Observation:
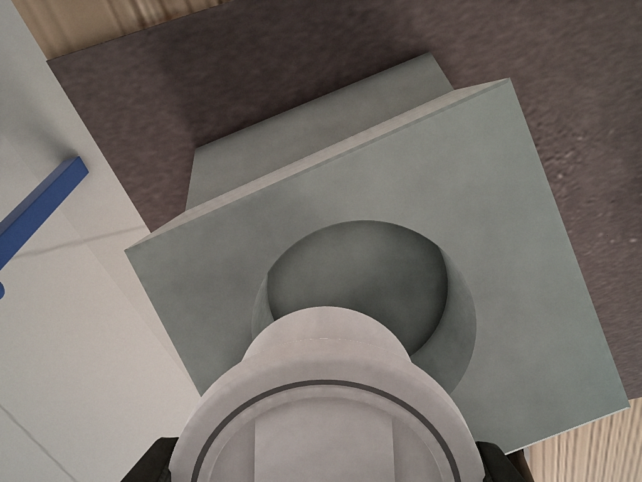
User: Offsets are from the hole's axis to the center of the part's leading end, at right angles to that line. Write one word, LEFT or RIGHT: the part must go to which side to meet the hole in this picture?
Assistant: RIGHT
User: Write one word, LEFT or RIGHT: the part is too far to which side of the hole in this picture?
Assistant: LEFT
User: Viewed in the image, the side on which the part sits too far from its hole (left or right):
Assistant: Left
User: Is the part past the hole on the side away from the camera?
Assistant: Yes
